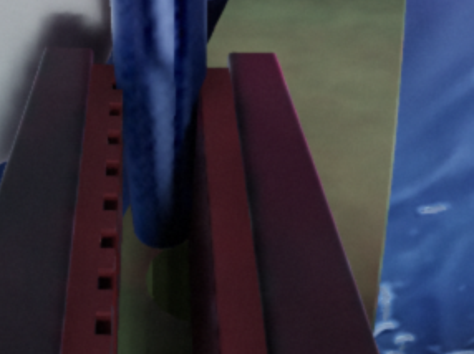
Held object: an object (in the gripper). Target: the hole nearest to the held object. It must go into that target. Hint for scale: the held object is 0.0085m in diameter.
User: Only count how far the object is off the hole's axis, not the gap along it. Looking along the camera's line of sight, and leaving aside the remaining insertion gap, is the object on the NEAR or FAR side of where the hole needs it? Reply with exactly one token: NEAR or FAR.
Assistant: FAR
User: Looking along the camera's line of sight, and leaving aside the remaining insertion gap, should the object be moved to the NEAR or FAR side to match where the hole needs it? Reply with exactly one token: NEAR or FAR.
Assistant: NEAR
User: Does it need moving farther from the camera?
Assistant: No.
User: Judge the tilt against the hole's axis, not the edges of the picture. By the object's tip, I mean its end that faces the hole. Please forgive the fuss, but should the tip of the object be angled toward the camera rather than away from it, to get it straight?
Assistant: No
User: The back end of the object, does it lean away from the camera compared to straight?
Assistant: Yes
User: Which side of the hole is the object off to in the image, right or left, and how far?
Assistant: Left, 4.7 mm
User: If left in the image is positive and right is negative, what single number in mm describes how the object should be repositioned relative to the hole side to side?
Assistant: -4.7 mm
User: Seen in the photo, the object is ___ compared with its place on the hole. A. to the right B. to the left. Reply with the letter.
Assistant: B
